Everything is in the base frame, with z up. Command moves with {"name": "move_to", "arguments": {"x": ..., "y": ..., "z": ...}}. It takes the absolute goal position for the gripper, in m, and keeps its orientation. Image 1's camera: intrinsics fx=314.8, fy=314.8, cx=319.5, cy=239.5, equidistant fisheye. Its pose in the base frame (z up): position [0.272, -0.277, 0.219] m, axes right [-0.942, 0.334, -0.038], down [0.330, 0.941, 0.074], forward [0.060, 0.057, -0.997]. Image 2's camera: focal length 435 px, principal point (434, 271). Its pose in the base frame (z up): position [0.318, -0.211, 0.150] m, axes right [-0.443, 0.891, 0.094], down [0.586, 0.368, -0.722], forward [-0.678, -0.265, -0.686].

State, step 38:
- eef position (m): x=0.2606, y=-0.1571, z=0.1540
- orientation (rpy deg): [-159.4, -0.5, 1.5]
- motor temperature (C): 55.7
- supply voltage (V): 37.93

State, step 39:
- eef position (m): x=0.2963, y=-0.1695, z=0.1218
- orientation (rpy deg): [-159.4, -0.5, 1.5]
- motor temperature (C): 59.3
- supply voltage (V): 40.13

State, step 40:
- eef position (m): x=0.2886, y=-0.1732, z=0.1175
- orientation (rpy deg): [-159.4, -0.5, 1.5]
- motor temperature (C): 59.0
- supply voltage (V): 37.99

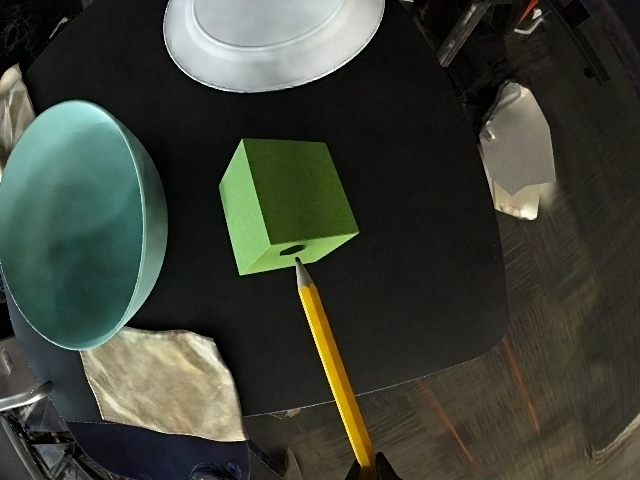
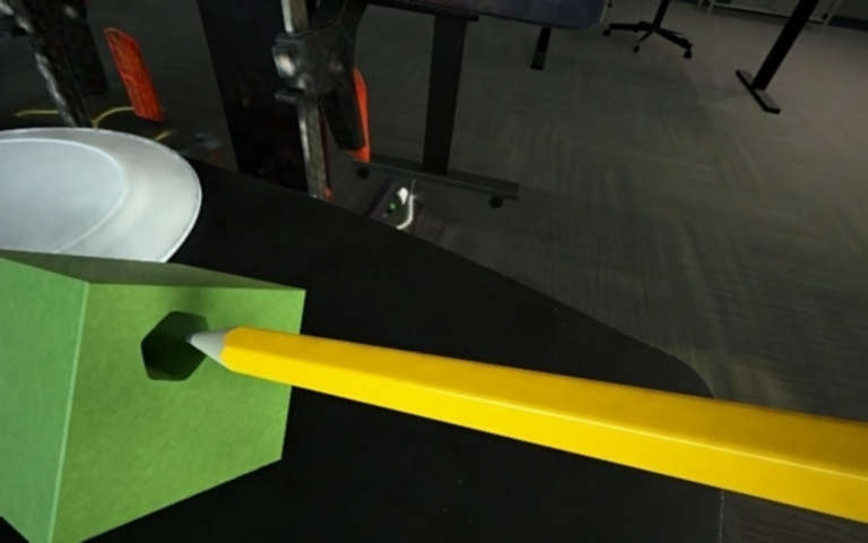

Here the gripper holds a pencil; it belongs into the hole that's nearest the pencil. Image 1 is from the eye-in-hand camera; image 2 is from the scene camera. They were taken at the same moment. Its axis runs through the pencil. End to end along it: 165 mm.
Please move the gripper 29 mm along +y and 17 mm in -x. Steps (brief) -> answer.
Now at x=0.2886, y=-0.1732, z=0.1175
Move by x=-0.0170, y=0.0290, z=0.0000
x: 0.2886 - 0.0170 = 0.2716
y: -0.1732 + 0.0290 = -0.1442
z: 0.1175 + 0.0000 = 0.1175
So: {"name": "move_to", "arguments": {"x": 0.2716, "y": -0.1442, "z": 0.1175}}
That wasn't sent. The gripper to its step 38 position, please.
{"name": "move_to", "arguments": {"x": 0.2606, "y": -0.1571, "z": 0.1540}}
